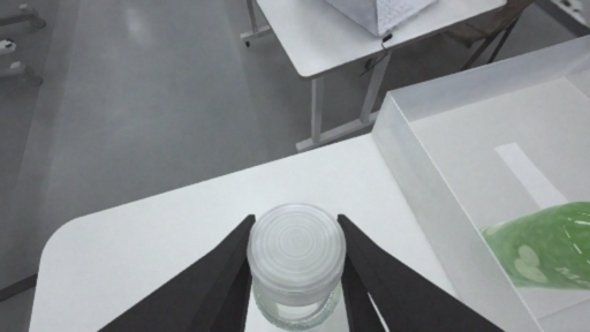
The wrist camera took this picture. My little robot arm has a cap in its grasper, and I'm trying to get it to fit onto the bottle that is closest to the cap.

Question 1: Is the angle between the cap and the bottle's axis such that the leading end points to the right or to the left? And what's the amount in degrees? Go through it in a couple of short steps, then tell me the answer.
Leading end at (296, 255)
10 mm back along its center line: (296, 243)
If it were straight, that would be at (295, 253)
The difference has a component of 0.6 px to the right
At about 2.5 px/mm, that's 0.6 / 2.5 = 0.2 mm
Its rear end leans asin(0.2 / 10) = 1° that way, so its leading end points to the left
Answer: Left, 1°
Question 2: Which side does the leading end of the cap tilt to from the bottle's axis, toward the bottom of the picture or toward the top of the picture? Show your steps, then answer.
Leading end at (296, 255)
10 mm back along its center line: (296, 243)
If it were straight, that would be at (295, 253)
The difference has a component of 9.5 px toward the top of the picture
At about 2.62 px/mm, that's 9.5 / 2.62 = 3.6 mm
Its rear end leans asin(3.6 / 10) = 21° that way, so its leading end points toward the bottom of the picture
Answer: Down
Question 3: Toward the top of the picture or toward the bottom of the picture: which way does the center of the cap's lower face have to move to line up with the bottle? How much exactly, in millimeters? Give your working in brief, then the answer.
Leading end at (296, 255), bottle at (292, 276)
Gap along the axis ≈ 13.9 mm
Pushed straight on, it lands at (298, 258)
Its miss has a component of 17.3 px toward the top of the picture
Scale that way ≈ 2.27 px/mm
Offset = 17.3 / 2.27 = 7.6 mm
Answer: Down, 7.6 mm
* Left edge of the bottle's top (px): (256, 276)
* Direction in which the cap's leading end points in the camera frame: [0.03, 0.73, 0.68]
